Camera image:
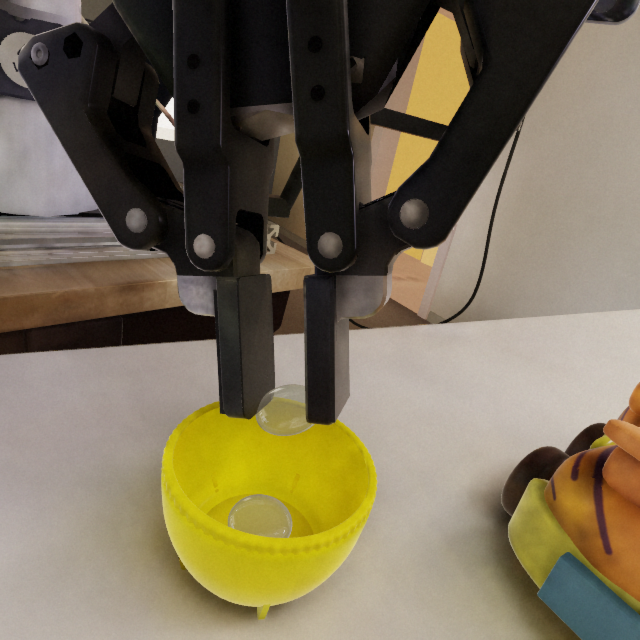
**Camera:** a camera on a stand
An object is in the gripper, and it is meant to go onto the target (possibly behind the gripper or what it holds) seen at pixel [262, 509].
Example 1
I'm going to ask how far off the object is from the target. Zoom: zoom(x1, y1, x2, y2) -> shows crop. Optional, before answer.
zoom(170, 350, 380, 560)
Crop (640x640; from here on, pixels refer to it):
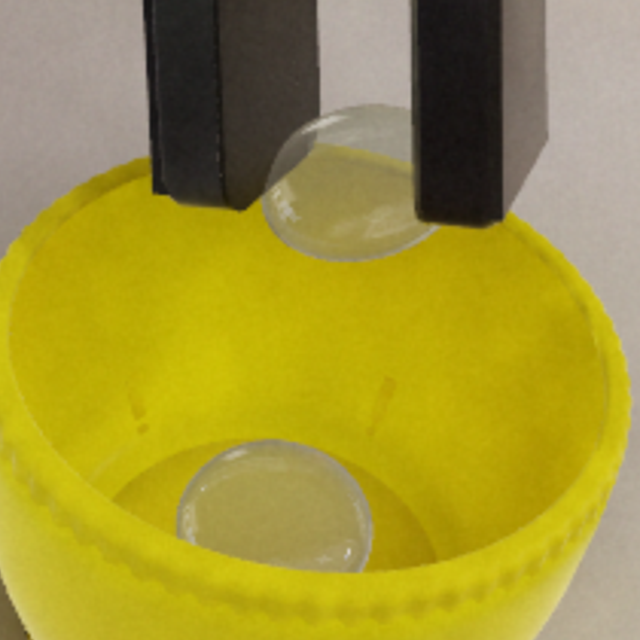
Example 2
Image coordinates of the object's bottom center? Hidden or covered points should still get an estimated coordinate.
[365, 203]
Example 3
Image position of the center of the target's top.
[283, 486]
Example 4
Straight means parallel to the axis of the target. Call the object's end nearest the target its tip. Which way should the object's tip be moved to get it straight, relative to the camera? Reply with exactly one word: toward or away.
toward
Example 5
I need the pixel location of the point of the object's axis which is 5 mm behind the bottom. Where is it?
[360, 158]
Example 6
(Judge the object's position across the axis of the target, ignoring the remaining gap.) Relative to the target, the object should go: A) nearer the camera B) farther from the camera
A
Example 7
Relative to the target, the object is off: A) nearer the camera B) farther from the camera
B
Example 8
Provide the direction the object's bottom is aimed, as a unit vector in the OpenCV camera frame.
[0.07, 0.91, 0.41]
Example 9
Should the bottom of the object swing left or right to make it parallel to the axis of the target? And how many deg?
Left, 15.2°
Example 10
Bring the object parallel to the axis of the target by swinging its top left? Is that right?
No
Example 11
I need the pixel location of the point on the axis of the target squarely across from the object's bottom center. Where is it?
[337, 217]
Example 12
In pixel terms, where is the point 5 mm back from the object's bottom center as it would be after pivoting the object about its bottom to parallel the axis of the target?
[374, 158]
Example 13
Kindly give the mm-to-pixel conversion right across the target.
10.0
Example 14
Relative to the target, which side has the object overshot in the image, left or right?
Right
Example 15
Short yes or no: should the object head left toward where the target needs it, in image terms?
Yes
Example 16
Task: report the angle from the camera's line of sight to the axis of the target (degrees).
43.7°
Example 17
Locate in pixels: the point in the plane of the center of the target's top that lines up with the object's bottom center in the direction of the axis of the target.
[309, 468]
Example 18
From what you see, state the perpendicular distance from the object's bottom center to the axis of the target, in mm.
3.7 mm
